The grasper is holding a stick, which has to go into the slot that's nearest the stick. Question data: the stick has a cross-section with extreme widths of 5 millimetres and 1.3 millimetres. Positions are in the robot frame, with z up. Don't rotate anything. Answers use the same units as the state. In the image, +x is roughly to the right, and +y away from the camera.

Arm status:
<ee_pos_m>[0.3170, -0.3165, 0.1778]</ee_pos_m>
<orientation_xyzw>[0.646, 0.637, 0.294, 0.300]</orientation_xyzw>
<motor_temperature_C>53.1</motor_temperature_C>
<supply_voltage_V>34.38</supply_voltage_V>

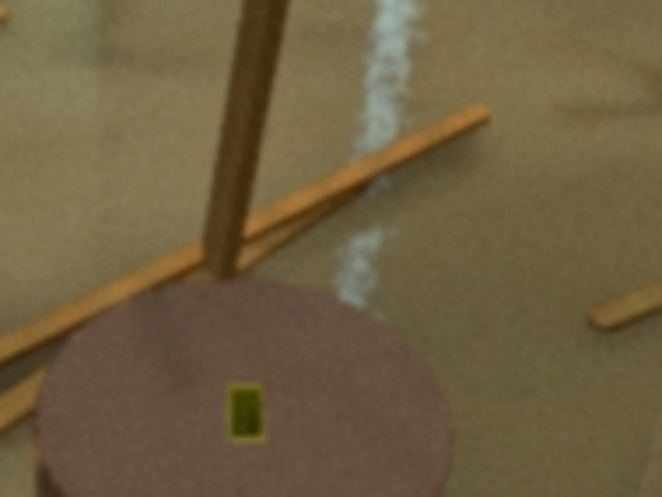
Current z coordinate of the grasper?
0.1778 m

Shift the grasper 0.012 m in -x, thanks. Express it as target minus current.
[-0.0120, 0.0000, 0.0000]
